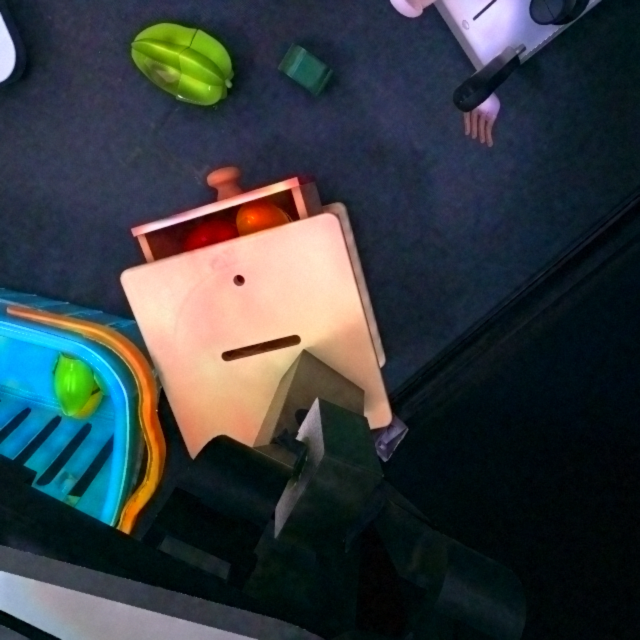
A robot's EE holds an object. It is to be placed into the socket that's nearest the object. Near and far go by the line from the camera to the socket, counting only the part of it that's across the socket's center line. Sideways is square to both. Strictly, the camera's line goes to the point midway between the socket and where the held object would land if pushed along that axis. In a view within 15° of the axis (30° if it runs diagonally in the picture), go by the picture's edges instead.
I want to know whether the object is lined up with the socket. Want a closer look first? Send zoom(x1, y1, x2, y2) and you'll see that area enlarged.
zoom(210, 380, 460, 630)
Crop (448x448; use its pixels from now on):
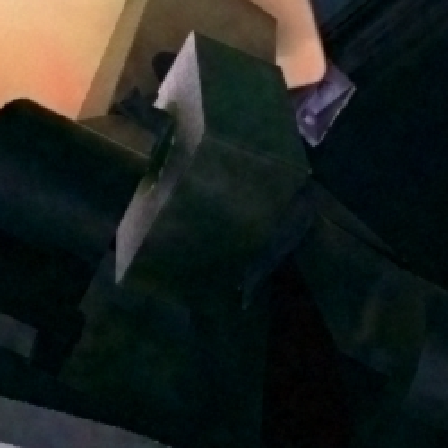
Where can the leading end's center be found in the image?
(164, 235)
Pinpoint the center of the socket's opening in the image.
(150, 245)
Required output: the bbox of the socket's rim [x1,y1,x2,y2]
[84, 160, 204, 347]
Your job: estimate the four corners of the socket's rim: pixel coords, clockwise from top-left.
(121, 160), (204, 214), (185, 347), (84, 283)
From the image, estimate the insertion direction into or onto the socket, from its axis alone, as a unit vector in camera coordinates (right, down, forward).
[-0.57, 0.76, 0.30]
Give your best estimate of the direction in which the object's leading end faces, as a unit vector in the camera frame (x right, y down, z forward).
[-0.45, 0.85, 0.28]
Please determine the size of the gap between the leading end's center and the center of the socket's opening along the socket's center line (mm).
5.5 mm
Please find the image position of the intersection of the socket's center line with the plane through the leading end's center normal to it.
(165, 228)
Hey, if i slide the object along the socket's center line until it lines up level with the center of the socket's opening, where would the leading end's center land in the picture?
(149, 252)
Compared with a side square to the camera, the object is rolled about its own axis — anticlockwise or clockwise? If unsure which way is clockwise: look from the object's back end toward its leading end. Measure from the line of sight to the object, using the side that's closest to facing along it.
Anticlockwise
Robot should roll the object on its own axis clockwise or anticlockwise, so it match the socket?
clockwise
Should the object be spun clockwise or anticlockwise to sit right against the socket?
clockwise
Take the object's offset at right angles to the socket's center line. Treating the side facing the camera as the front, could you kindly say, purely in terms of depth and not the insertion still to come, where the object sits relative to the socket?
In front of it
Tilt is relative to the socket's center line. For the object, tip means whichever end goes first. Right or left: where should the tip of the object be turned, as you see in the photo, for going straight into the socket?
left
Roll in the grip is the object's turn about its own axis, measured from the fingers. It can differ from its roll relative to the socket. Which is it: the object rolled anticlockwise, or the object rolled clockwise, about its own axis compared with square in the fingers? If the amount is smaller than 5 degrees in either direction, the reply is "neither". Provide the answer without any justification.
Anticlockwise
